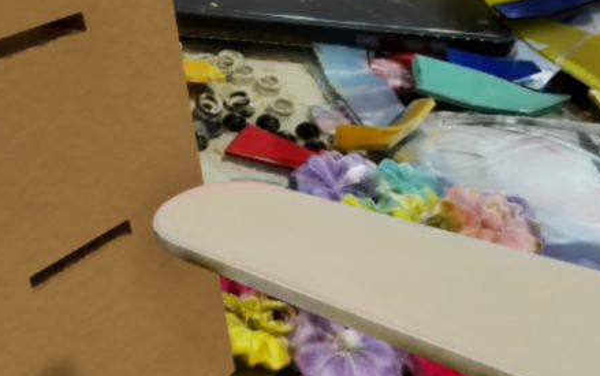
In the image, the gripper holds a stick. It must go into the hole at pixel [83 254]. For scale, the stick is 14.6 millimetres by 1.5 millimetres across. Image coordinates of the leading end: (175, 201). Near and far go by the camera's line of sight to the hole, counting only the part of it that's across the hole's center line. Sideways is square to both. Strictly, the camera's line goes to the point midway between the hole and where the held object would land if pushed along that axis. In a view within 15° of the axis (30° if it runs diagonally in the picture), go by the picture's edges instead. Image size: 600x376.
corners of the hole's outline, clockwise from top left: (28, 278), (128, 218), (132, 233), (33, 293)
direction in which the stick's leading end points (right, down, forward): [-0.69, -0.18, 0.70]
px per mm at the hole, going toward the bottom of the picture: 8.4
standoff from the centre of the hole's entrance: 12.0 mm
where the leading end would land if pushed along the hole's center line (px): (107, 179)
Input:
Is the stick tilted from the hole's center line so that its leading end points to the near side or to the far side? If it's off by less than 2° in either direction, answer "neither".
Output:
neither
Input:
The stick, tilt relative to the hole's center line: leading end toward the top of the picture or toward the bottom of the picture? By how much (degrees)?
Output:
0°
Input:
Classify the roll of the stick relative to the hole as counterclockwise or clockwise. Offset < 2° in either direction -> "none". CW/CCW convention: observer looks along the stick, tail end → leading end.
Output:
none
